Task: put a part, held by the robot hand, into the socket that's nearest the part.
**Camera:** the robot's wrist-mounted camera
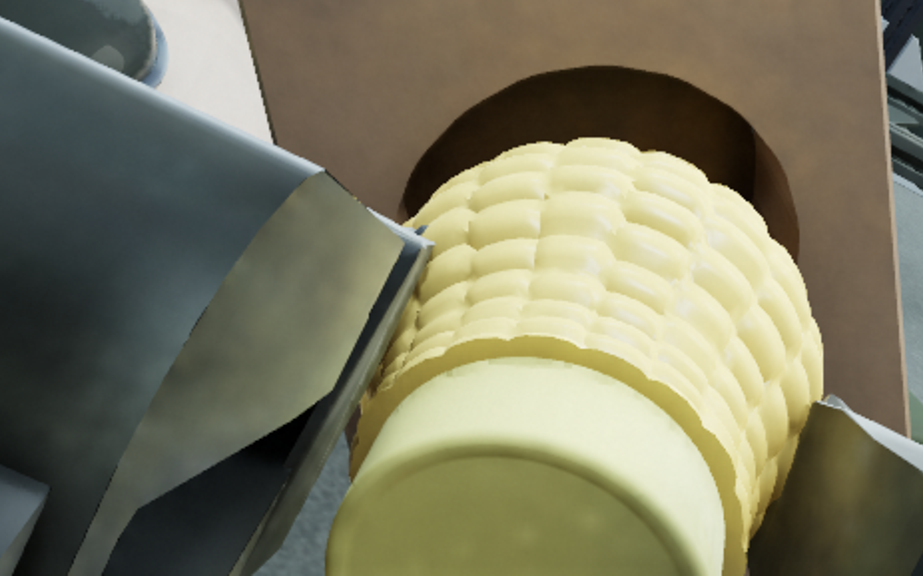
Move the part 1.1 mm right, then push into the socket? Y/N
No. Tilt the part's back end 13.3° right and 2.7° farther from the camera, pivoting on its leading end. Then make that move, and slide it straight in.
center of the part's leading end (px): [597, 331]
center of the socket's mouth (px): [596, 260]
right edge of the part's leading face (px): [814, 317]
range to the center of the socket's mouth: 13.2 cm
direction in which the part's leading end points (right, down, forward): [0.19, -0.33, 0.93]
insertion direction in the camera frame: [-0.05, -0.34, 0.94]
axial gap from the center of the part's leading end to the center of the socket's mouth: 13.7 mm
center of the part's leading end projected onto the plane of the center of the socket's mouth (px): [585, 261]
